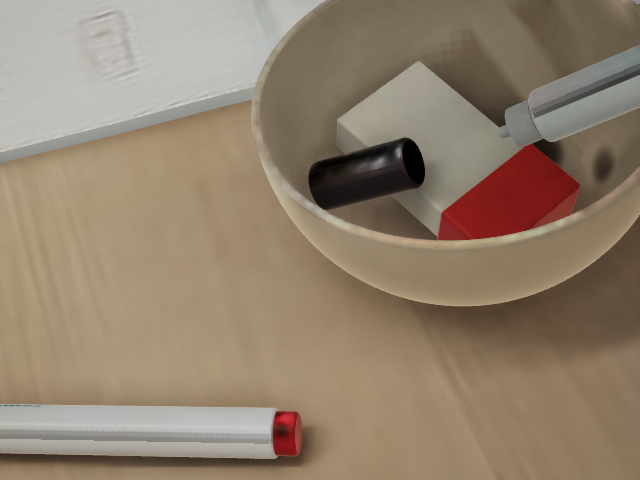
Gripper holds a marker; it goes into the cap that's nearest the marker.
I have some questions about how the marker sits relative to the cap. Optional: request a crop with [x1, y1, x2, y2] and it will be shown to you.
[280, 0, 640, 360]
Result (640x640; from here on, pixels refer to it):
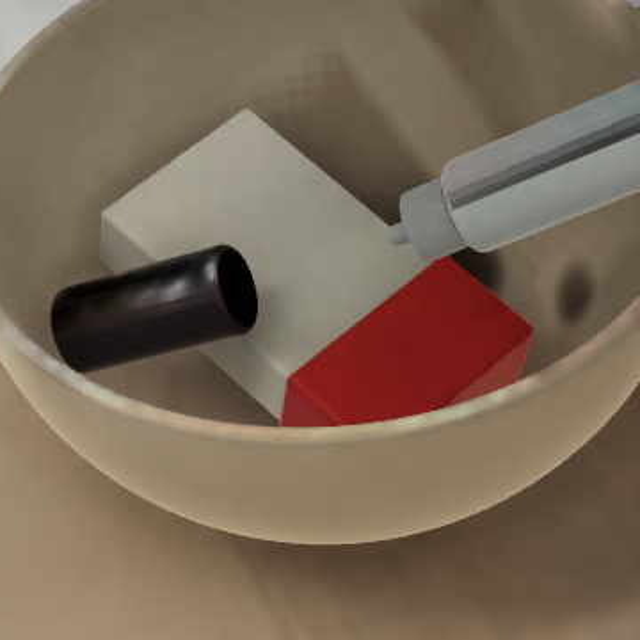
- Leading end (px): (388, 239)
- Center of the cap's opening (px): (238, 288)
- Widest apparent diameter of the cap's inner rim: 80 px
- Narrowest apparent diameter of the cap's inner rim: 33 px
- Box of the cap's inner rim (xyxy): [218, 249, 256, 327]
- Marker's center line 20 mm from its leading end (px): (504, 191)
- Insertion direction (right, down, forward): [-0.85, 0.20, 0.49]
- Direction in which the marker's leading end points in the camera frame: [-0.79, 0.32, 0.52]
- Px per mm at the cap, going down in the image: 6.3
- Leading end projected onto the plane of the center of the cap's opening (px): (247, 276)
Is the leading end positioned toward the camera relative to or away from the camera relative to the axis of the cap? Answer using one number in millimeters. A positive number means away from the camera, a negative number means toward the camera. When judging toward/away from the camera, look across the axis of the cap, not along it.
4.5
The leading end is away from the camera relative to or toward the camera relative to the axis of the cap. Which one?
Away
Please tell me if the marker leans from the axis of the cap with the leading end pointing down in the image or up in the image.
Down
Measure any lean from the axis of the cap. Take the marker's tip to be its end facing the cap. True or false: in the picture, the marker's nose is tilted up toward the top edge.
False
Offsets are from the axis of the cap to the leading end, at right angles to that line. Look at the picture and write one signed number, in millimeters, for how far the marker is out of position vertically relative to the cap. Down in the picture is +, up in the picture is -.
-1.4 mm
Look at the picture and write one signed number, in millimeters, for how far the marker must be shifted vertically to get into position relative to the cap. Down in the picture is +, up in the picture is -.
+1.4 mm
